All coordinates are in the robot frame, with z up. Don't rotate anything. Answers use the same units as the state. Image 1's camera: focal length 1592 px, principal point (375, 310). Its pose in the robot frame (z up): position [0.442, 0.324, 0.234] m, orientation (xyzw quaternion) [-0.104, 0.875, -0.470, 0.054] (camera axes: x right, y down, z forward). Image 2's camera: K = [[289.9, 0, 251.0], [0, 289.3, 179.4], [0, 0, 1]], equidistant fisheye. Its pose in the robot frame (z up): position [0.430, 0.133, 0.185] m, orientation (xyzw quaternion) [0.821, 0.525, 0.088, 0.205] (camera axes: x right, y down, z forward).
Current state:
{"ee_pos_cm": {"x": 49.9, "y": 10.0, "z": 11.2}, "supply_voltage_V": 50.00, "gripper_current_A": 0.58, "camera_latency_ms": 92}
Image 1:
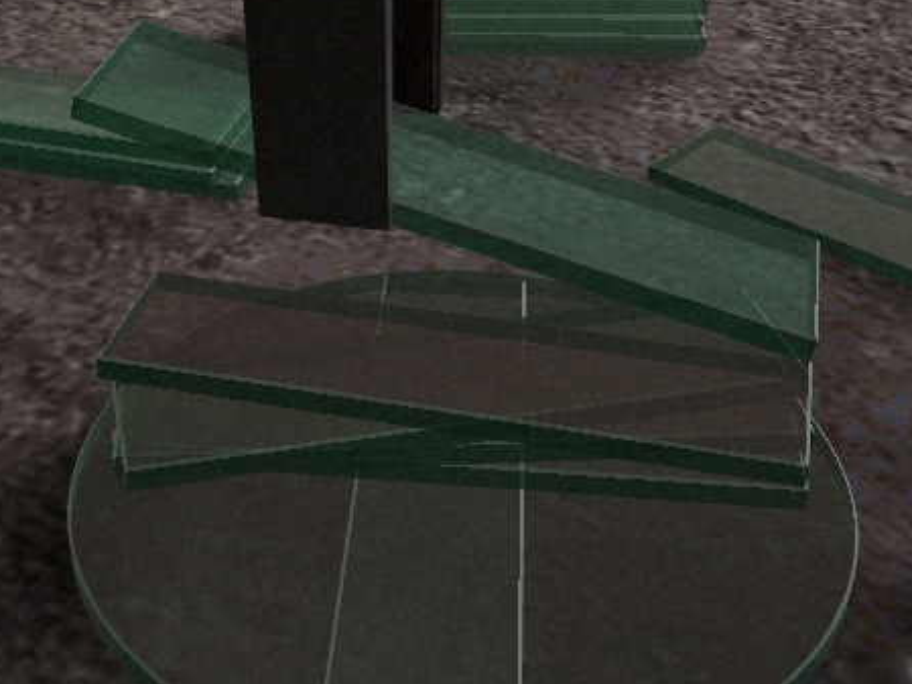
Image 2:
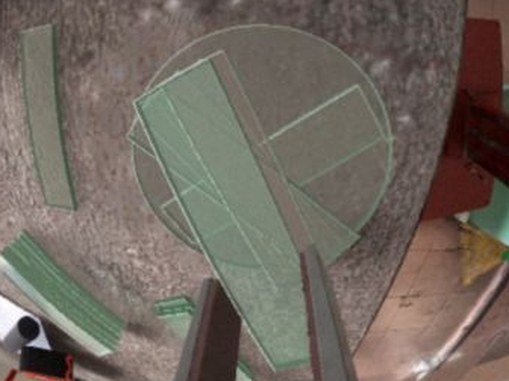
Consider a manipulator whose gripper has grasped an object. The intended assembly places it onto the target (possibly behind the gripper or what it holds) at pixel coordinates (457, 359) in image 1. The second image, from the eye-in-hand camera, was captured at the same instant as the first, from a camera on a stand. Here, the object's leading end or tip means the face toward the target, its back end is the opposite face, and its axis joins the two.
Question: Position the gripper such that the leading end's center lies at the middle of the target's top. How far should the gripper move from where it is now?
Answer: {"x": -0.2, "y": 0.1, "z": -3.2}

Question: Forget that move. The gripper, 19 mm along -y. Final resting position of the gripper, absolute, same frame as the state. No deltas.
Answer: {"x": 49.9, "y": 8.1, "z": 11.2}
